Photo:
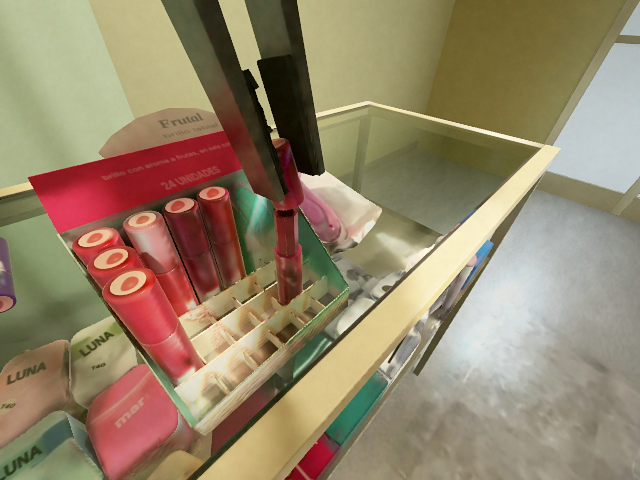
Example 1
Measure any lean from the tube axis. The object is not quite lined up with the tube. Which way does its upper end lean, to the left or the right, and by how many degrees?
To the left, 14°

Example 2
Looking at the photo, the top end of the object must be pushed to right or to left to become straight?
right

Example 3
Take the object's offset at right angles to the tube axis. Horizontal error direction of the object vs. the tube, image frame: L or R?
R

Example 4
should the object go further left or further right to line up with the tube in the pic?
further left
